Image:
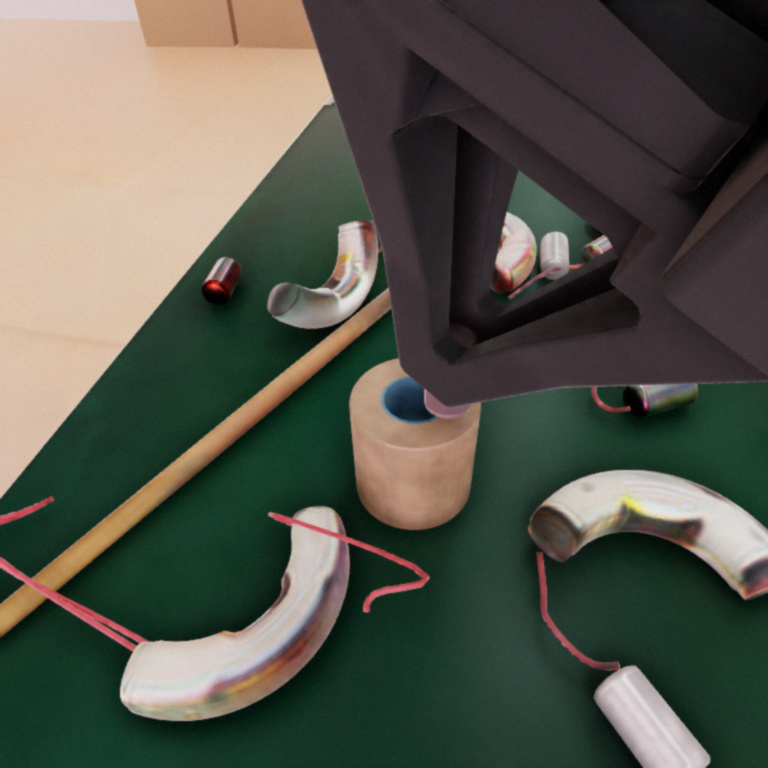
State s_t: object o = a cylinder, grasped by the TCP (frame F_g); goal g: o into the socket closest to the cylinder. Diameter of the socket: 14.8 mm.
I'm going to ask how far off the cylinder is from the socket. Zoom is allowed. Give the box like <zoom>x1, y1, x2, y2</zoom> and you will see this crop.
<zoom>330, 320, 540, 530</zoom>
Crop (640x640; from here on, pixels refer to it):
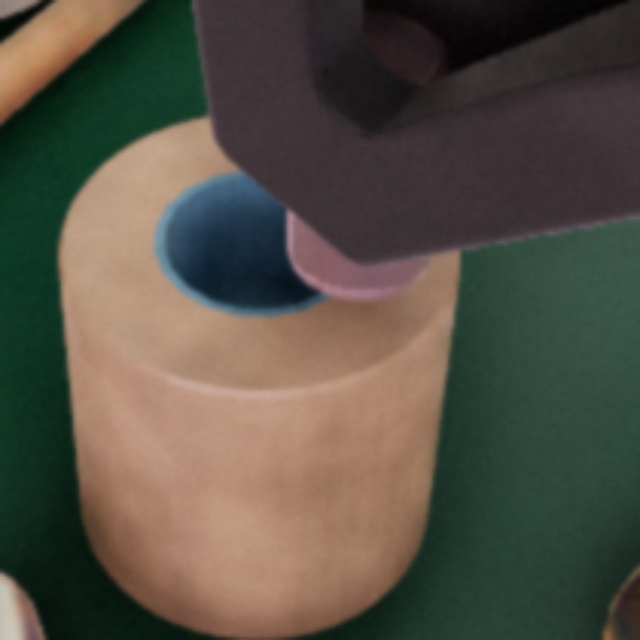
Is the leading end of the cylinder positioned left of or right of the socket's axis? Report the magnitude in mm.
7.8 mm right
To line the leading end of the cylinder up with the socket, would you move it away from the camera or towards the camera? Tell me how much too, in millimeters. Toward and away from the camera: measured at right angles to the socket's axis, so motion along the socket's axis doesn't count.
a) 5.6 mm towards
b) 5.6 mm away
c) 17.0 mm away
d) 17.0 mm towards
b
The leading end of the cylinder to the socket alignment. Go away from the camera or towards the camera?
Away
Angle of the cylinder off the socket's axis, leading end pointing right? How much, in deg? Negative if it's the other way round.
1
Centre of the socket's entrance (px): [258, 240]
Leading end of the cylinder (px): [359, 255]
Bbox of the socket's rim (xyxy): [163, 176, 352, 309]
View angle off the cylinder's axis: 46°
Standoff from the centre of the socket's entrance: 4.4 mm
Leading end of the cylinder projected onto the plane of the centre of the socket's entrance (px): [356, 297]
